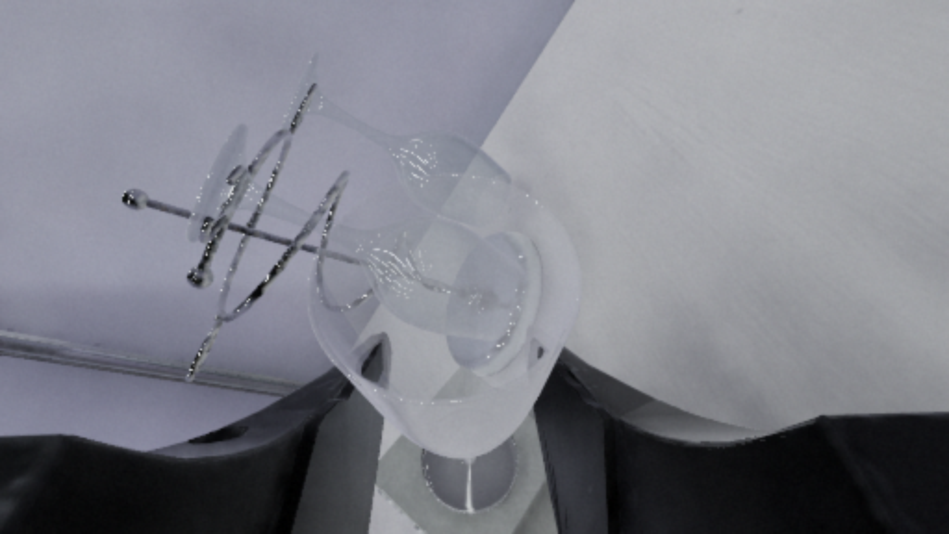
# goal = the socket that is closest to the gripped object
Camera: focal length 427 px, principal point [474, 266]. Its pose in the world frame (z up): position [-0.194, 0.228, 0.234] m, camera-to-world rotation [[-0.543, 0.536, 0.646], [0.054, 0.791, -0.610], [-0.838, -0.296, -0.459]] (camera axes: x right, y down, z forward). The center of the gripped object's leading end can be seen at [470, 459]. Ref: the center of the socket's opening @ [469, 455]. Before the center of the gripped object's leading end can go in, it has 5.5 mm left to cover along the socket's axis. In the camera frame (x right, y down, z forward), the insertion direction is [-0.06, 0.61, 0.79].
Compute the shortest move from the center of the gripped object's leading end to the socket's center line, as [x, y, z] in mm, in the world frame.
[-0.1, -3.7, -0.1]
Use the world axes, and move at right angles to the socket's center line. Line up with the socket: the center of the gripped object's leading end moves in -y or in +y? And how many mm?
4 mm -y
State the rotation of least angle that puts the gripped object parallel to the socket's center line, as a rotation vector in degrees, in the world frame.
[2, -5, 3]
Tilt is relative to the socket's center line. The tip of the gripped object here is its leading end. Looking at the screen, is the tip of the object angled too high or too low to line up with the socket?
Too high
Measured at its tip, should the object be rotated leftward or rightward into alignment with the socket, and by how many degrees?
Leftward, 4°
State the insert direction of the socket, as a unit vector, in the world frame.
[0.87, 0.00, -0.49]
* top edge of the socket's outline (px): [470, 408]
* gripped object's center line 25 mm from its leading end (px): [469, 451]
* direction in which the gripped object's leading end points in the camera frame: [0.02, 0.56, 0.83]
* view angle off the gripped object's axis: 10°
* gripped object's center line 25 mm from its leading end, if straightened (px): [472, 448]
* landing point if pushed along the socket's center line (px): [469, 462]
